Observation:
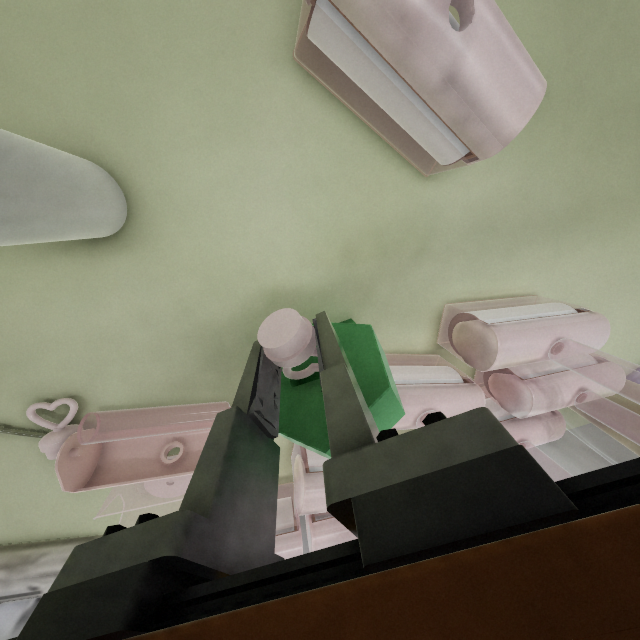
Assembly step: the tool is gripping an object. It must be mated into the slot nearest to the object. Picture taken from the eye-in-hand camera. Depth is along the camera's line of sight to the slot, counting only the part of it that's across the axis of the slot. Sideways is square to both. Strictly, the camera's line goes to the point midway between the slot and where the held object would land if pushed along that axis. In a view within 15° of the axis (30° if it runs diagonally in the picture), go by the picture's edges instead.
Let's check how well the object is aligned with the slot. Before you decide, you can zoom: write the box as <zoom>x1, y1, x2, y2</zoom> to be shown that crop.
<zoom>270, 290, 390, 410</zoom>
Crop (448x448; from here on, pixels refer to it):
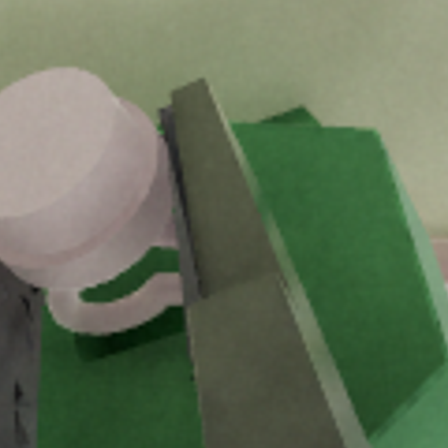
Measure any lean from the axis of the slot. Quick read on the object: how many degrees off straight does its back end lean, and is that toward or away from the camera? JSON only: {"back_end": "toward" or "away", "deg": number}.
{"back_end": "toward", "deg": 5}
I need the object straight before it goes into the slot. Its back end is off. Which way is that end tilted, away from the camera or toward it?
Toward the camera.
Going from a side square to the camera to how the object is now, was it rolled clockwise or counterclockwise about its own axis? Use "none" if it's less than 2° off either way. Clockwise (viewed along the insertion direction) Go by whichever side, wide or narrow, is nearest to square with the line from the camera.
Clockwise
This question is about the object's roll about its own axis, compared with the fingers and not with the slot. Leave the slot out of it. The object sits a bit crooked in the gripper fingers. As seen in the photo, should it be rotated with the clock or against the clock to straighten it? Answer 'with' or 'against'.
against
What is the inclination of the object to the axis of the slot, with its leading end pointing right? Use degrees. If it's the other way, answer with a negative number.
-1
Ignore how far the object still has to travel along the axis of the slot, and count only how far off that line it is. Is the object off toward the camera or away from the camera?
toward the camera
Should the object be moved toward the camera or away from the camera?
away from the camera
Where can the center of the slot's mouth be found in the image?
(180, 306)
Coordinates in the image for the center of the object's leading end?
(178, 306)
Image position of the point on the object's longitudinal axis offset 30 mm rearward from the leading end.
(74, 187)
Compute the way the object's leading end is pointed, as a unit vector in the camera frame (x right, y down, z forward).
[0.37, 0.59, 0.71]
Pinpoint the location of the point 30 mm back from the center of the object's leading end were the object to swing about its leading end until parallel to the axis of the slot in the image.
(59, 177)
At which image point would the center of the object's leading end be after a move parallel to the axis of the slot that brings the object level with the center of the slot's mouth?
(186, 315)
